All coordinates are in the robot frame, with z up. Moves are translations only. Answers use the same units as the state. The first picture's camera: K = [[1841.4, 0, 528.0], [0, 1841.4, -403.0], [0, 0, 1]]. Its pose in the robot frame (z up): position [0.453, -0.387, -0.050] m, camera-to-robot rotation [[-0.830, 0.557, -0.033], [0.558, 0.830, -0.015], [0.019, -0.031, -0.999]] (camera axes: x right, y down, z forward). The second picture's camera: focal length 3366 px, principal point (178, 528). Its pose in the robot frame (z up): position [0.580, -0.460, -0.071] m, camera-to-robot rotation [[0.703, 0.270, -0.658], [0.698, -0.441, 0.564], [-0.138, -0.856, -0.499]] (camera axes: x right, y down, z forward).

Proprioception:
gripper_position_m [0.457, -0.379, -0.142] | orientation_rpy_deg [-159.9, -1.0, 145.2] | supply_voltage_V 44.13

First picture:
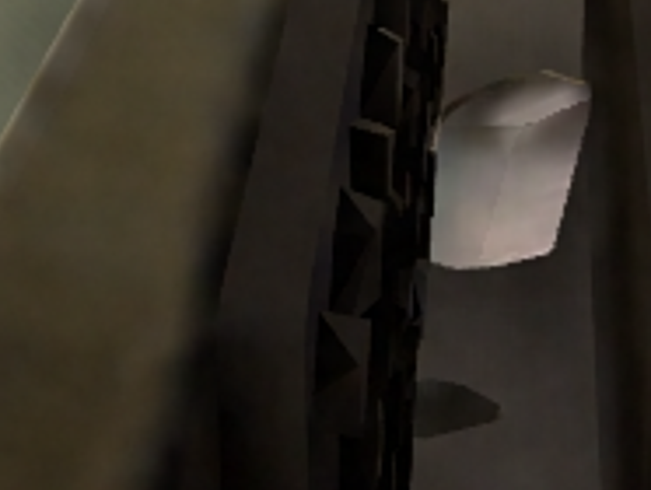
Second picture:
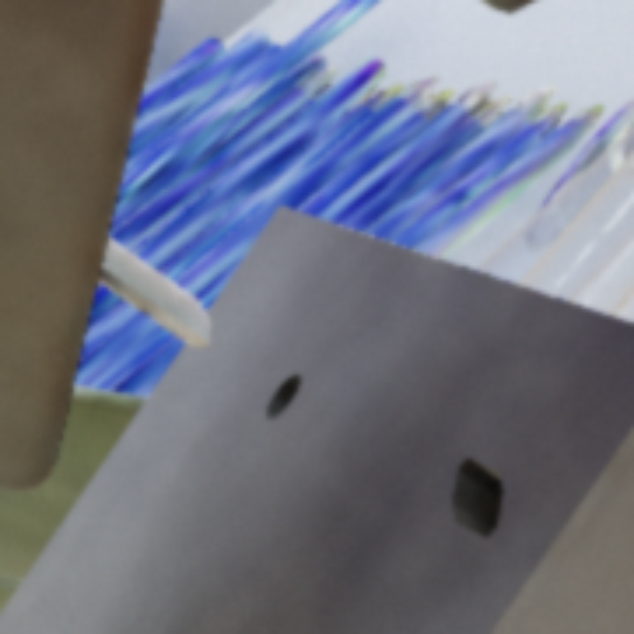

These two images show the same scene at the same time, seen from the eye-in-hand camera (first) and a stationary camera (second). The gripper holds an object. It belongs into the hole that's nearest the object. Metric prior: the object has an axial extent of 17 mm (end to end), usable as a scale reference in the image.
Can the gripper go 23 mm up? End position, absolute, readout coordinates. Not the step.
[0.457, -0.379, -0.119]
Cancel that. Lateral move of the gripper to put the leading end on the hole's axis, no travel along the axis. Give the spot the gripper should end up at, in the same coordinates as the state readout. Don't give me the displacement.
[0.458, -0.379, -0.141]
